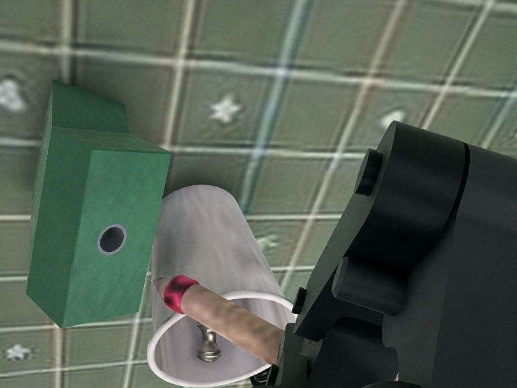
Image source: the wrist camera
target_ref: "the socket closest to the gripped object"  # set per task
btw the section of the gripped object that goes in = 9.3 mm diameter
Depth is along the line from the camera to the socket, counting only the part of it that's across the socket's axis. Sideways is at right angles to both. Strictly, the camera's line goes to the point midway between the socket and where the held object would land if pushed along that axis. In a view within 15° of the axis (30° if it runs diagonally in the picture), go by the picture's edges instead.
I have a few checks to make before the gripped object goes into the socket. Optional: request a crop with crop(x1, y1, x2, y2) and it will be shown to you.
crop(30, 140, 230, 340)
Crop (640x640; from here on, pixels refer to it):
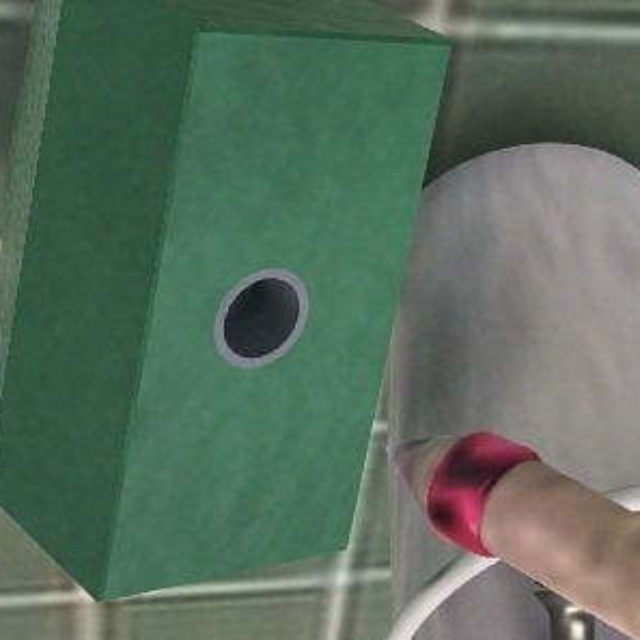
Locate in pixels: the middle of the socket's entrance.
[262, 318]
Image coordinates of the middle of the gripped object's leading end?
[389, 445]
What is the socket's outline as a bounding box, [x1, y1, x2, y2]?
[223, 278, 299, 358]
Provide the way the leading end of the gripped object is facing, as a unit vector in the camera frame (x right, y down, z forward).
[-0.79, -0.29, 0.55]
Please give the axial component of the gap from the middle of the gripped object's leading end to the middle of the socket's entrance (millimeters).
29.3
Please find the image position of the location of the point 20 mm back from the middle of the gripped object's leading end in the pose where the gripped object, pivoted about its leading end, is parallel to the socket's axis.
[503, 528]
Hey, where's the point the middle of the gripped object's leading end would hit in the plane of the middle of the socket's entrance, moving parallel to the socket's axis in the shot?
[246, 342]
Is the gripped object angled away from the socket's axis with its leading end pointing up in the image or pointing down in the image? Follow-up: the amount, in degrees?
5 degrees down
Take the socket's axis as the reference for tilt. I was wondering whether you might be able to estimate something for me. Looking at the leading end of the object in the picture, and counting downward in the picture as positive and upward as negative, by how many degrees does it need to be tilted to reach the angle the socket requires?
-5°
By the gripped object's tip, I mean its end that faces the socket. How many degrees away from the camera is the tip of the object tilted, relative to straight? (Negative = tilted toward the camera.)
-4°
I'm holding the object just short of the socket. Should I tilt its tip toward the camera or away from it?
Away from the camera.
